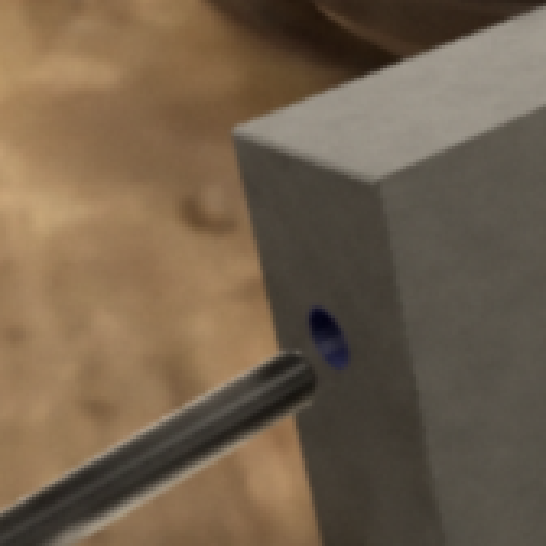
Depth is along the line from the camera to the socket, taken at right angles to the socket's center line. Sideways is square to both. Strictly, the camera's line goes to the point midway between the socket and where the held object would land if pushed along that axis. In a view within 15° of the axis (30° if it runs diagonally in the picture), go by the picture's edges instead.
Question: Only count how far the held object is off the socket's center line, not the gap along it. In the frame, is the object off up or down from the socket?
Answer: down

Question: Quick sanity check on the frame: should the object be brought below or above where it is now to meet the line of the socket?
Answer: Above

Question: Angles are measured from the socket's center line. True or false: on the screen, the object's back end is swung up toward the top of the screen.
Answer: False

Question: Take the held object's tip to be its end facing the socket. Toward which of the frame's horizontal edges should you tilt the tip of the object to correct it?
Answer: Toward the bottom edge

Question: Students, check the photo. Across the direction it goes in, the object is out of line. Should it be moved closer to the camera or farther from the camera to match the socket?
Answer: Farther

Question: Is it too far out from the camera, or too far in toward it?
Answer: Too far in toward the camera, 7 mm.
